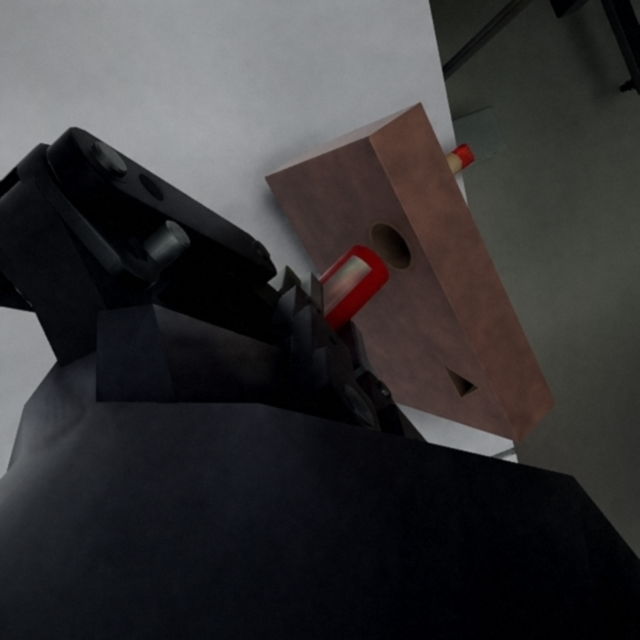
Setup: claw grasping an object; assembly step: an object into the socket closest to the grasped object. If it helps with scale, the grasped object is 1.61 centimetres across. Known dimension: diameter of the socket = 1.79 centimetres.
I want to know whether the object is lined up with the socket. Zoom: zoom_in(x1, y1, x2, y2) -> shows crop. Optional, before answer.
zoom_in(280, 180, 420, 320)
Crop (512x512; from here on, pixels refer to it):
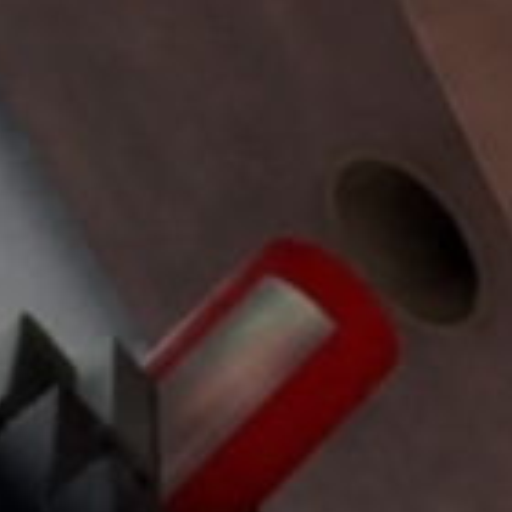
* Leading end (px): (328, 306)
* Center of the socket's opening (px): (404, 243)
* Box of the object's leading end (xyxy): [259, 234, 400, 375]
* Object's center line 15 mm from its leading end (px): (219, 416)
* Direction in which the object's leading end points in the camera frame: [0.66, -0.67, 0.34]
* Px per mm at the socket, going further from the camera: 5.7
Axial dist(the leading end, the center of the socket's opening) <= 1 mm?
No
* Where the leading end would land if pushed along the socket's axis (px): (416, 237)
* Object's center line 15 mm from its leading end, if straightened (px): (208, 400)
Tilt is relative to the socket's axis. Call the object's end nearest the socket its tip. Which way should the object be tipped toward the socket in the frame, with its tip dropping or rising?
dropping
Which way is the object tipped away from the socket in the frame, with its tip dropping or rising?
rising
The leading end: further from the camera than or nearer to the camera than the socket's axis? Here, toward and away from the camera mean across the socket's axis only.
Nearer
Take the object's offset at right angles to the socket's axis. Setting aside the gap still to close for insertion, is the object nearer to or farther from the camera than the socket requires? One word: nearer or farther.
nearer
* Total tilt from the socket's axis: 6°
